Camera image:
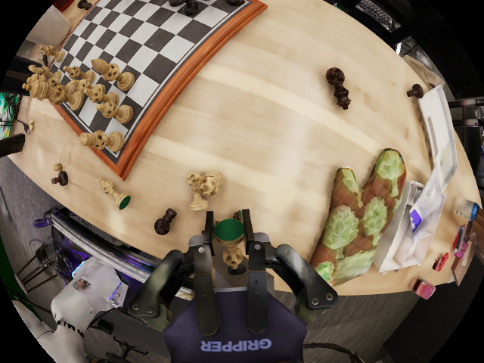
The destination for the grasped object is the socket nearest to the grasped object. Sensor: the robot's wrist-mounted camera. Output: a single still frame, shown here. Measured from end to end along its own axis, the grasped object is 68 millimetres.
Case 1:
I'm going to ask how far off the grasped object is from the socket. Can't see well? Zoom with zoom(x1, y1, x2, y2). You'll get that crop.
zoom(180, 190, 280, 290)
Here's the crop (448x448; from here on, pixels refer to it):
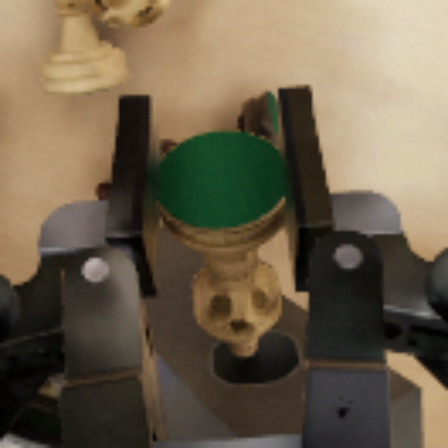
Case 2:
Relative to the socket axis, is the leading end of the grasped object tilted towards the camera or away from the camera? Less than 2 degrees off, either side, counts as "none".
away
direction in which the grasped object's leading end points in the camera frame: [0.05, 0.85, 0.52]
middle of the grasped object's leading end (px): [244, 349]
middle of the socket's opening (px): [255, 357]
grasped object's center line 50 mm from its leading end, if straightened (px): [217, 184]
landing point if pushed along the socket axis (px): [245, 357]
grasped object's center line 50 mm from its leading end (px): [226, 233]
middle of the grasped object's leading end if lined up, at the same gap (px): [253, 349]
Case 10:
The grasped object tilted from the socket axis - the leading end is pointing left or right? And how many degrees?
0 degrees
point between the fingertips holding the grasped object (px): [219, 122]
